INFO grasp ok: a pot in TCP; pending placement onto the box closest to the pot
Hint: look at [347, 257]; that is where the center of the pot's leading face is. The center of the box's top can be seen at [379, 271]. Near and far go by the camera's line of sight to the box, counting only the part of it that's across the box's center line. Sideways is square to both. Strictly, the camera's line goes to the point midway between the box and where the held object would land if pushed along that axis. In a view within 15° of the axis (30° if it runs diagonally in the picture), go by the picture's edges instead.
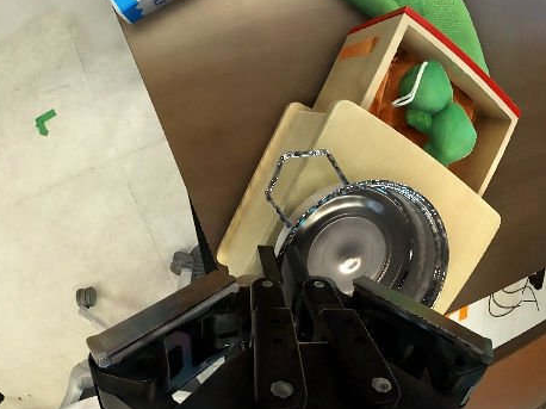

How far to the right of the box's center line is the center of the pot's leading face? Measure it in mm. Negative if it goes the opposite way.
-9
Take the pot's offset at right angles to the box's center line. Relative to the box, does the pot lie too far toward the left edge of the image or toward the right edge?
It lies too far toward the left edge.
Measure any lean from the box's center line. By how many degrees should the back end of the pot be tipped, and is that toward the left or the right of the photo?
2°, toward the left.
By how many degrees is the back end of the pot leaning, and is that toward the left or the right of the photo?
2°, toward the right.
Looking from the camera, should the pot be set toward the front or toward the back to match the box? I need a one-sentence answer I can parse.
It should be set toward the back.
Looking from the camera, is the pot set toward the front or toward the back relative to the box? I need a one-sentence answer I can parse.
It is set toward the front.
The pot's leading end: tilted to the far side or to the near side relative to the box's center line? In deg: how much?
1 degree to the far side
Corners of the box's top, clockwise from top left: [341, 94], [504, 219], [389, 383], [218, 330]
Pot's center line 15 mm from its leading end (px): [357, 268]
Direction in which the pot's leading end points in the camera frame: [-0.02, -0.42, 0.91]
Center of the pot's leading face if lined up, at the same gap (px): [381, 273]
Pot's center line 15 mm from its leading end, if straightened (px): [357, 269]
